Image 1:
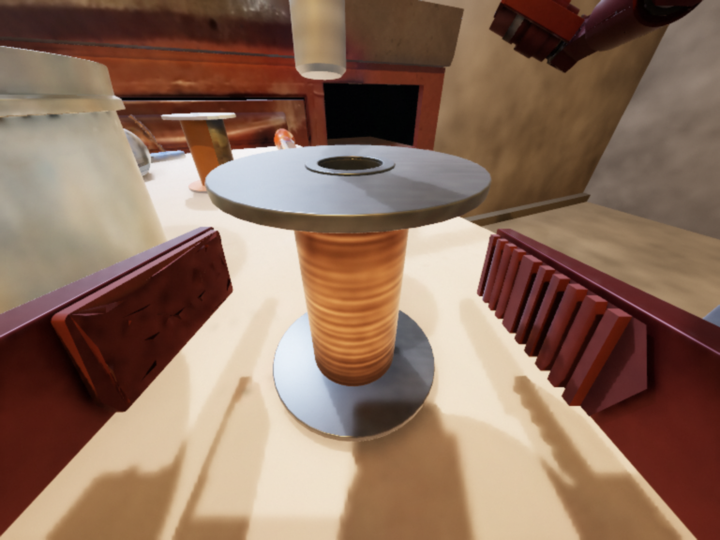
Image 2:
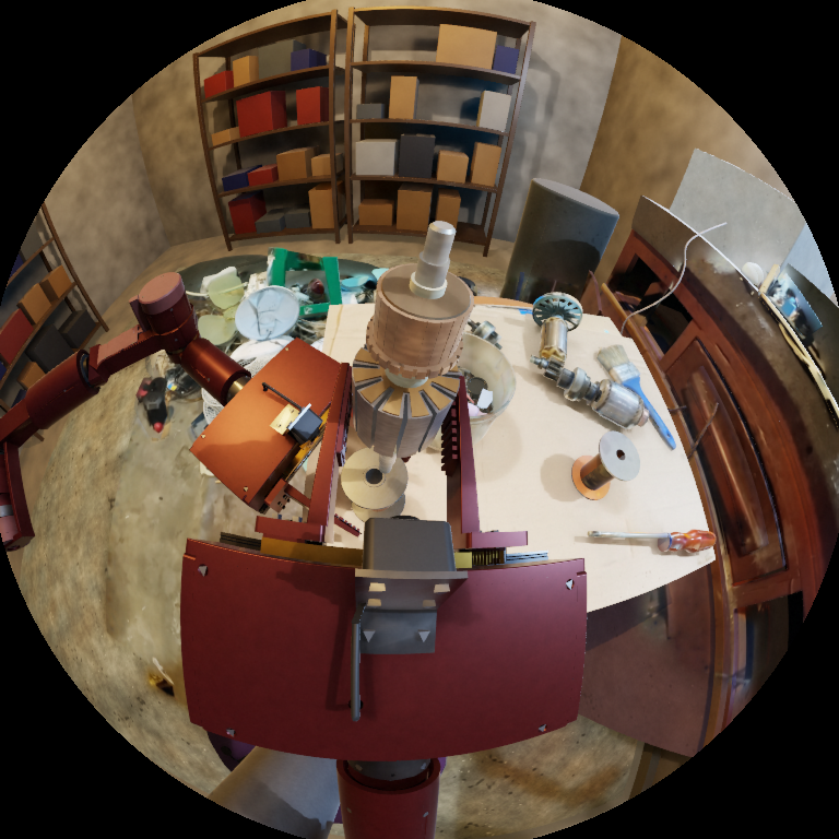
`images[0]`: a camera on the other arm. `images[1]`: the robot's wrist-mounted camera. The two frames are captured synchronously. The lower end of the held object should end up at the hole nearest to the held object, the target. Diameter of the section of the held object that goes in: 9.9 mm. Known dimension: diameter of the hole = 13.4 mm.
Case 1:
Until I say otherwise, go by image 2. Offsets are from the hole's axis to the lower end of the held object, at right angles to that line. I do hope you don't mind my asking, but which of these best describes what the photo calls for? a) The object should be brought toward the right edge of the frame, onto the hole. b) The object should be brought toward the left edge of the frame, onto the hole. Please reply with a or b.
b
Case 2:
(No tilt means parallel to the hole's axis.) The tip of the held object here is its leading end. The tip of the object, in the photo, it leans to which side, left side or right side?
left
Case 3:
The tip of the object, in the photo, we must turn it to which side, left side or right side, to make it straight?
right
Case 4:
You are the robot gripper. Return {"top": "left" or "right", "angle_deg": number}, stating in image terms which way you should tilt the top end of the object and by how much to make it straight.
{"top": "left", "angle_deg": 5}
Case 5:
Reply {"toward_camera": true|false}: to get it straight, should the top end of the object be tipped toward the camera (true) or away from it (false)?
{"toward_camera": false}
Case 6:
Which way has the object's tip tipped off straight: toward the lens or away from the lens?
Away from the lens, by 4°.
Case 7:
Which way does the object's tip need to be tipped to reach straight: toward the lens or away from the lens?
Toward the lens, by 4°.
